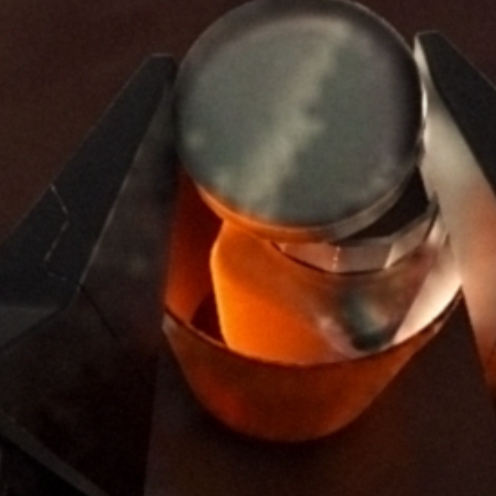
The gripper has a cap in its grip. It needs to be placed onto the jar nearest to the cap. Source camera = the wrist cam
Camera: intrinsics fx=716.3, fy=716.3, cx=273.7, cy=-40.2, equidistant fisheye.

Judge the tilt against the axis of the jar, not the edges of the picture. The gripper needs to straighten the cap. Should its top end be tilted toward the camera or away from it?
away

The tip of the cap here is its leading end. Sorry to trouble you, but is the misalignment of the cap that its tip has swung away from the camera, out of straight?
Yes

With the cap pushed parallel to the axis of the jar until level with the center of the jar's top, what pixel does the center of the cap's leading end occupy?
(298, 156)

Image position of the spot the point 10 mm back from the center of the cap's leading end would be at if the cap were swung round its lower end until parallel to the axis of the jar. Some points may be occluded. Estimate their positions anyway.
(305, 89)

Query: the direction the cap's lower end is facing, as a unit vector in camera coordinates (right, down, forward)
[0.08, 0.57, 0.82]

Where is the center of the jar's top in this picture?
(349, 165)

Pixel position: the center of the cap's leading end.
(301, 128)

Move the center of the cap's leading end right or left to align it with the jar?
right

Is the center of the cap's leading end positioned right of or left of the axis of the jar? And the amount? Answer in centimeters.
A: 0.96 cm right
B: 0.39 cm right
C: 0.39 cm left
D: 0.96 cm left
D
